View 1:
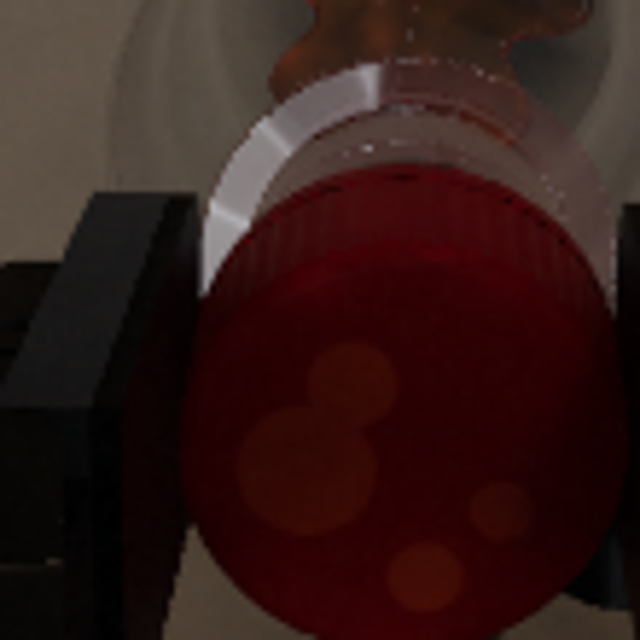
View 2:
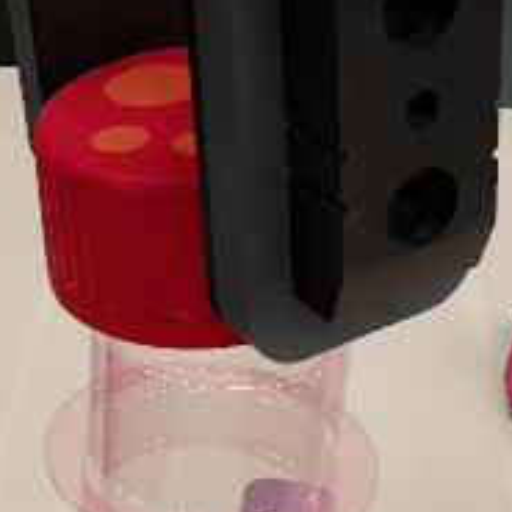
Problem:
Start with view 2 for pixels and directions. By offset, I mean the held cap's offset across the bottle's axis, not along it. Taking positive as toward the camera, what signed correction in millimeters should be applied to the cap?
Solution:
-1.2 mm
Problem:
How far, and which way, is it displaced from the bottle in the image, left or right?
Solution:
1.9 mm left
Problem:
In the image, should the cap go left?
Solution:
No
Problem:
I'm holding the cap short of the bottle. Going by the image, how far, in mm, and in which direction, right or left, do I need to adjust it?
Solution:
1.9 mm, right
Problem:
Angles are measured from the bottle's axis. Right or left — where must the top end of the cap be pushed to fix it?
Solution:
It must be pushed to the right.
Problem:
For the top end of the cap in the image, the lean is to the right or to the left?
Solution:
left
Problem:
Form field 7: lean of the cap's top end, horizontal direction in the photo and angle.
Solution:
Left, 8°
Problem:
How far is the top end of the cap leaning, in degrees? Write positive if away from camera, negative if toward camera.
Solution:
-5°
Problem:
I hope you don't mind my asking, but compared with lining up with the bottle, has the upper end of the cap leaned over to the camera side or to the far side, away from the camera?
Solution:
Camera side
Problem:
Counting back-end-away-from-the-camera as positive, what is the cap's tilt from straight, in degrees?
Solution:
-5 degrees
